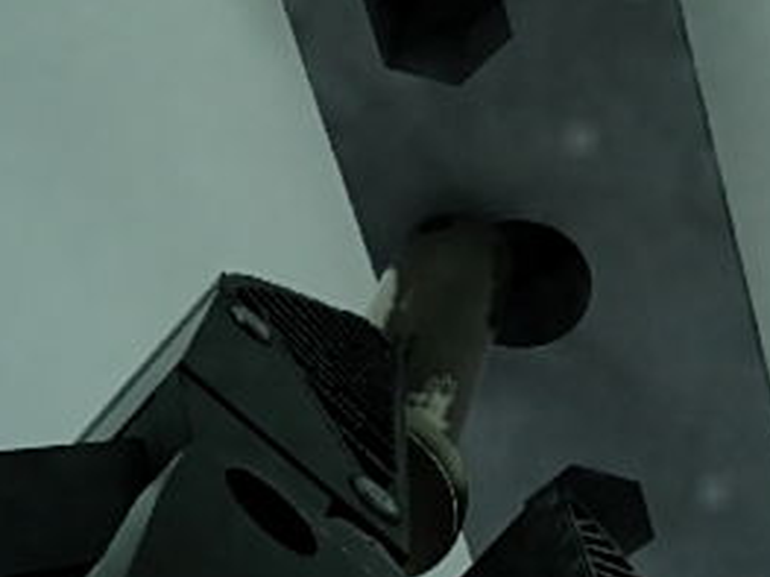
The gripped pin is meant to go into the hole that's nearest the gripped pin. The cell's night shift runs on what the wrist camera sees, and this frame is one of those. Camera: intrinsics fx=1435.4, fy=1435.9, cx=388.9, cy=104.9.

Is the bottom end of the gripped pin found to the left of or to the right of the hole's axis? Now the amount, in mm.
Left, 10.5 mm

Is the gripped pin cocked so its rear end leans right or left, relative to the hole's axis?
Left

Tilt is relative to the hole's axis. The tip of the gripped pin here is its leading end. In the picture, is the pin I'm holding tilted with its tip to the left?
No

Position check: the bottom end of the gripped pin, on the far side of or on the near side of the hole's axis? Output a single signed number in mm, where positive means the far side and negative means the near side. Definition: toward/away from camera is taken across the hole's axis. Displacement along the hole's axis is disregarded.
-3.1

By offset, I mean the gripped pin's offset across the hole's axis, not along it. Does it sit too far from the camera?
No.

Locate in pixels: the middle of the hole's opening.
[518, 285]

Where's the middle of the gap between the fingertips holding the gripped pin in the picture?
[373, 460]

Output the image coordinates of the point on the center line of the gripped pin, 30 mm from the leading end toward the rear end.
[416, 358]

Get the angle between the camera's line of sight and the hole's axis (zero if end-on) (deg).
29°

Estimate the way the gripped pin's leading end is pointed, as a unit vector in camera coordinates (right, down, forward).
[0.23, -0.34, 0.91]

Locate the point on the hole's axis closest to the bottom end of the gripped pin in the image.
[518, 290]

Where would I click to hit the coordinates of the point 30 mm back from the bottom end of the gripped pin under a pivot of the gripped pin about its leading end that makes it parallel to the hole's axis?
[440, 366]

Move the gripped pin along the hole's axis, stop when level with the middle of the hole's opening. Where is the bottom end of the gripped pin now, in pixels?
[456, 261]
